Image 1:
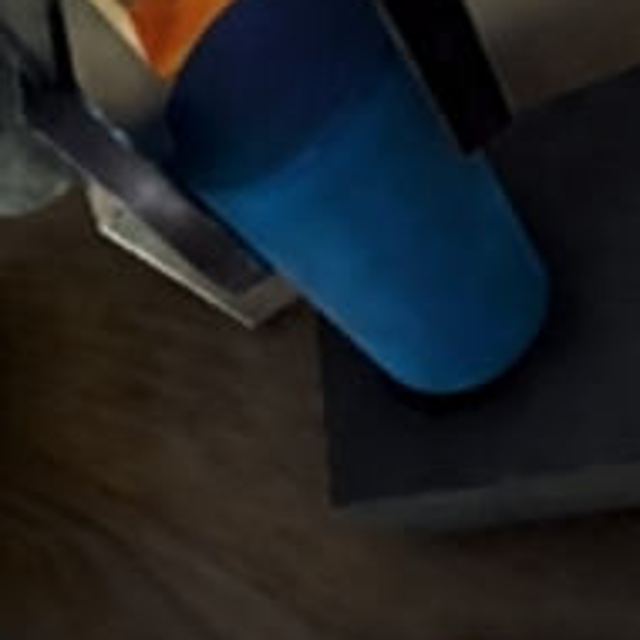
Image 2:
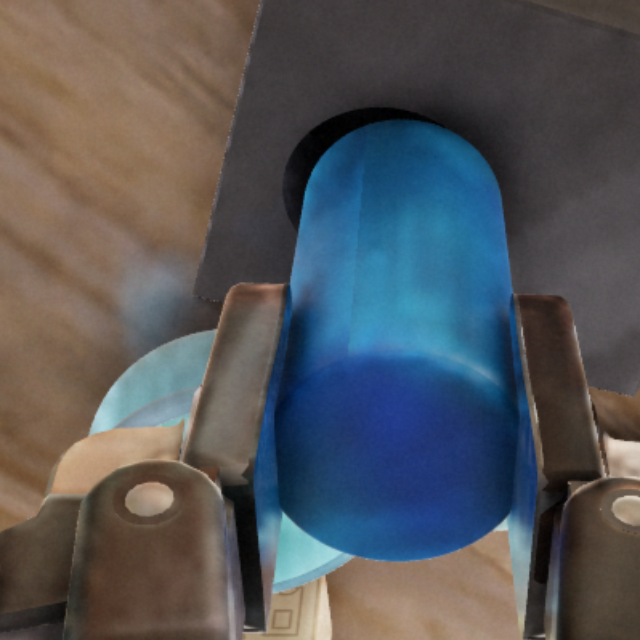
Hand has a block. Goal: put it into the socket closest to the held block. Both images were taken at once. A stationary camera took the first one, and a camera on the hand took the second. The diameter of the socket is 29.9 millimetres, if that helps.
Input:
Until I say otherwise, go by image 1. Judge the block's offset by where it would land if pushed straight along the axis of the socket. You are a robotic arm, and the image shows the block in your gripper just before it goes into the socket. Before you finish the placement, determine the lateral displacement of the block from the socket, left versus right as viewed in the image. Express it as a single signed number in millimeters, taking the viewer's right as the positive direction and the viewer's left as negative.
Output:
+3.0 mm
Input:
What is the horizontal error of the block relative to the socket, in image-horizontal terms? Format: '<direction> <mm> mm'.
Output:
right 3.0 mm
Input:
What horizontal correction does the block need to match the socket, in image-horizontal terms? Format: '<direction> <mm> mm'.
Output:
left 3.0 mm
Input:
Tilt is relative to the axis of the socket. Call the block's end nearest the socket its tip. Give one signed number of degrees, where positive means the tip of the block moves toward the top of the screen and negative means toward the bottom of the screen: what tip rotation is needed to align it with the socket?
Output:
7
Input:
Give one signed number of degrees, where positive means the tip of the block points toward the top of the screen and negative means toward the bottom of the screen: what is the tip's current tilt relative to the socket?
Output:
-7
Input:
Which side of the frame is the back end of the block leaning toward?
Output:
Left
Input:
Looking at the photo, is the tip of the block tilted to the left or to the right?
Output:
To the right.
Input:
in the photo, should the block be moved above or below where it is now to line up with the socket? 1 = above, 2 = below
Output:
2
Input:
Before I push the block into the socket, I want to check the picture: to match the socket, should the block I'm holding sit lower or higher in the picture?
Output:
lower
